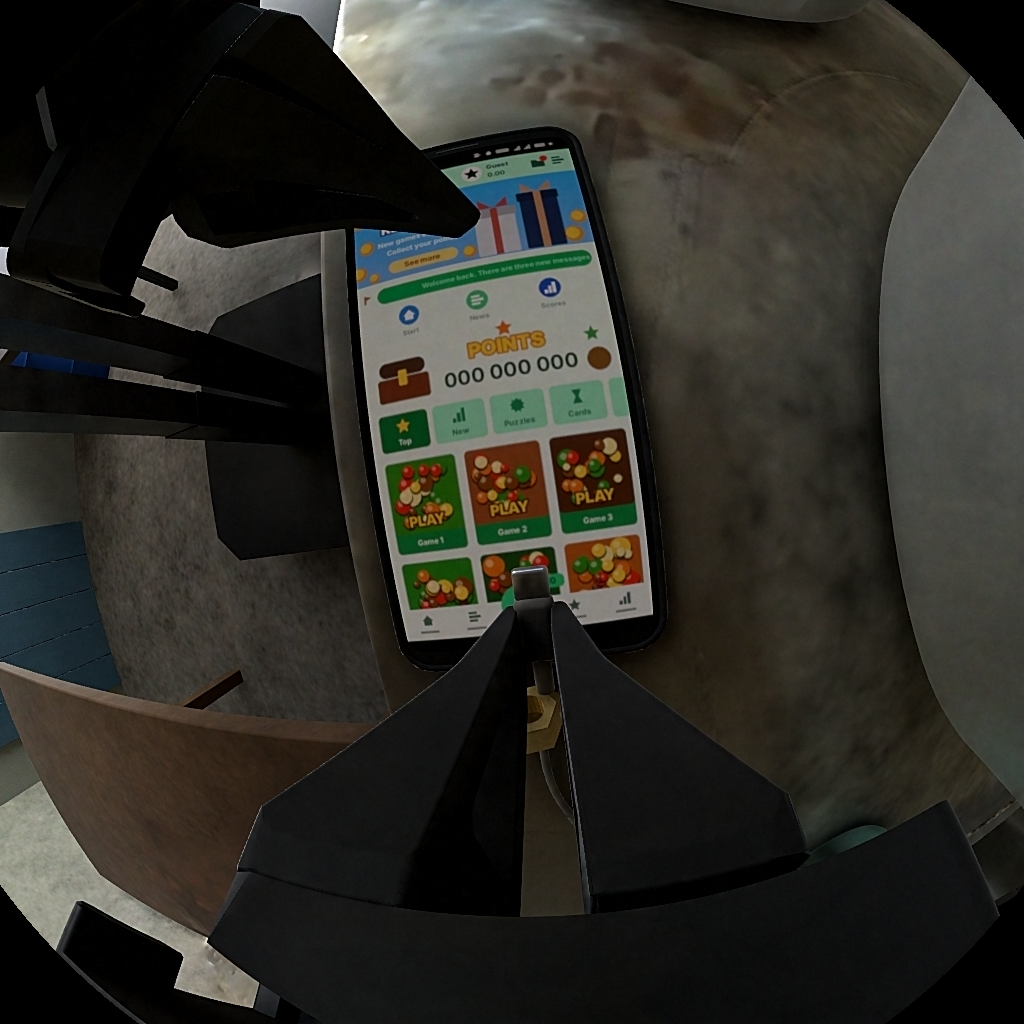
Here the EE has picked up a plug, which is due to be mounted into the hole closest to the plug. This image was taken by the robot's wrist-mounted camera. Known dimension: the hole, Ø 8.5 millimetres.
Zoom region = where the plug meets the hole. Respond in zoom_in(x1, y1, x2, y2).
zoom_in(470, 570, 660, 760)
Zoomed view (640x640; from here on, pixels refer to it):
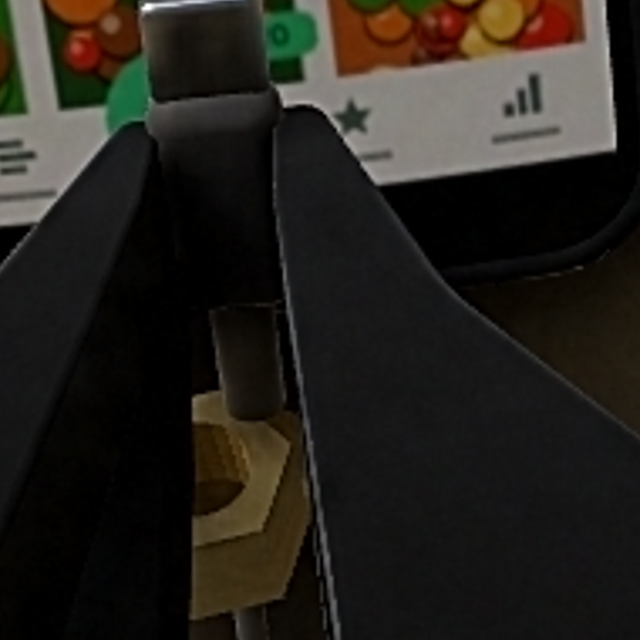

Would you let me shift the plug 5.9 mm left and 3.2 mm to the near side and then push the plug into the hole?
Not yet. Tilt the plug's tail end 5° left and 14° to the near side, pivoting on its leading end. Then make that move, and slide it straight in.

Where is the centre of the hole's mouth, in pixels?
[195, 469]

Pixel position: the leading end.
[254, 400]

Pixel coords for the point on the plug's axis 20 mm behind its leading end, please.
[226, 202]

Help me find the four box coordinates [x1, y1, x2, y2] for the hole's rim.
[141, 422, 250, 517]

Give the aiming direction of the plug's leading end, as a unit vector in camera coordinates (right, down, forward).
[0.14, 0.92, 0.37]

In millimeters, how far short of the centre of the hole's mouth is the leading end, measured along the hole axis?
2.2 mm

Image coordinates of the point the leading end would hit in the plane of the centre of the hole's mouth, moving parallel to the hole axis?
[258, 414]

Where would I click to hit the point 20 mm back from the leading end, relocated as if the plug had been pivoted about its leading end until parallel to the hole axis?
[217, 255]

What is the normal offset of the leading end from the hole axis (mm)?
6.7
